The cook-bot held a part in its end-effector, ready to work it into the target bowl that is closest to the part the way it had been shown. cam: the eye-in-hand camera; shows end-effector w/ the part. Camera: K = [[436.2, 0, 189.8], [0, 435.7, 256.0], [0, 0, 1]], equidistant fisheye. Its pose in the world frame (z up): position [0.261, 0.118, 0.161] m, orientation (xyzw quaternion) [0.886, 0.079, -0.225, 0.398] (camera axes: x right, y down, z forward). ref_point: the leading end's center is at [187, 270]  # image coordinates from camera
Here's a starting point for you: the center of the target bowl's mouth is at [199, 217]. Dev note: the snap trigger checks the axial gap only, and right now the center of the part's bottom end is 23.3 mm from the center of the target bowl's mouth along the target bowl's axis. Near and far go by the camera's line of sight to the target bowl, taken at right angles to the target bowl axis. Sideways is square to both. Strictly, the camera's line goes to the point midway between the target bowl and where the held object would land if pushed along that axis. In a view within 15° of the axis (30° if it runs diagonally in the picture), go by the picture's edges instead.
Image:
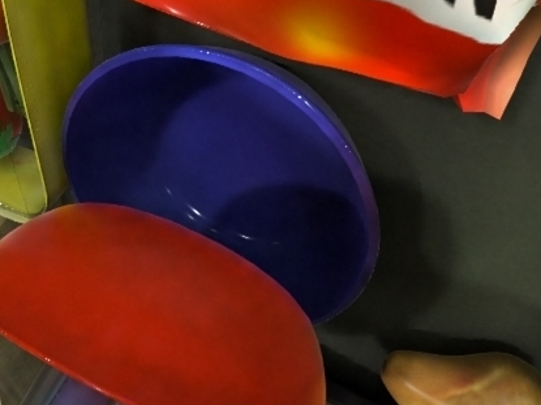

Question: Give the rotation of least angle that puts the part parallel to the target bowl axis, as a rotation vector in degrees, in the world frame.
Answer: [-20, 1, 0]

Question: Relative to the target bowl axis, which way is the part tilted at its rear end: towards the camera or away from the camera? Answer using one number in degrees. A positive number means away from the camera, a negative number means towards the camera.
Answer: 19.0

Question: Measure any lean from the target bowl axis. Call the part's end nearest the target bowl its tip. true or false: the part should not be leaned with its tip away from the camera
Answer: false

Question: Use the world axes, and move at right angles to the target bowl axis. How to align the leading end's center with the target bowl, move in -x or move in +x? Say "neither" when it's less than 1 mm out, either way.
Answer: -x
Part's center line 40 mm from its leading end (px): [138, 368]
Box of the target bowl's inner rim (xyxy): [67, 56, 368, 327]
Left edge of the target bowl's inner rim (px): [66, 127]
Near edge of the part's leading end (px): [223, 240]
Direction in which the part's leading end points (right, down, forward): [0.43, -0.86, 0.28]
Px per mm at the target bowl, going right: 2.5
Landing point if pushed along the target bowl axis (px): [214, 230]
